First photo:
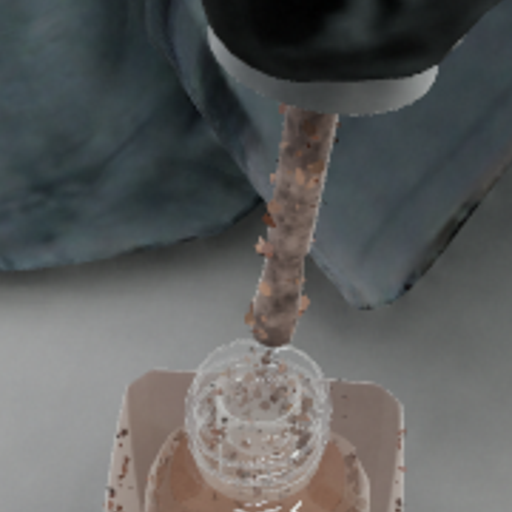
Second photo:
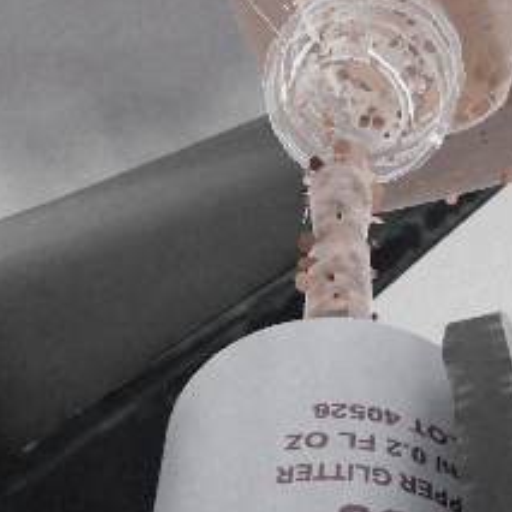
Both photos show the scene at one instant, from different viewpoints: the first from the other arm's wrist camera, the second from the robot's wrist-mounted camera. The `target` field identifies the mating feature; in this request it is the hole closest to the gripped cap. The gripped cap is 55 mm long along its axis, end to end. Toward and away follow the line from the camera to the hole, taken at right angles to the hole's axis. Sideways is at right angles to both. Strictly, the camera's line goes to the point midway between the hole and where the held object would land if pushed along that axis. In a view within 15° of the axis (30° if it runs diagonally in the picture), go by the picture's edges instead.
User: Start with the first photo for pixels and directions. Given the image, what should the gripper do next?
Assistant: Tilt the gripped cap's rear end 5.8° to the left and 9.4° nearer to the camera, pivoting on its leading end. Shift the gripped cap 0.6 mm to the left and 0.5 mm nearer to the camera. Then guide it straight in.
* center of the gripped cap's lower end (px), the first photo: (267, 336)
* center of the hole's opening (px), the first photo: (258, 387)
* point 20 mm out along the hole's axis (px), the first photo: (263, 214)
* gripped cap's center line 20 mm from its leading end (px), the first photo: (306, 115)
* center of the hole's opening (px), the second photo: (349, 109)
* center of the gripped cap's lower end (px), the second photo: (341, 160)
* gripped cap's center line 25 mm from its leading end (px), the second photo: (334, 446)
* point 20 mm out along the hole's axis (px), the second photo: (269, 285)
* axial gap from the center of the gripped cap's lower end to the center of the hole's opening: 5.9 mm
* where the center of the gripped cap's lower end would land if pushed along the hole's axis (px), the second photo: (360, 115)
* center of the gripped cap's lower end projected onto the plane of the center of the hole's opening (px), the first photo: (265, 382)
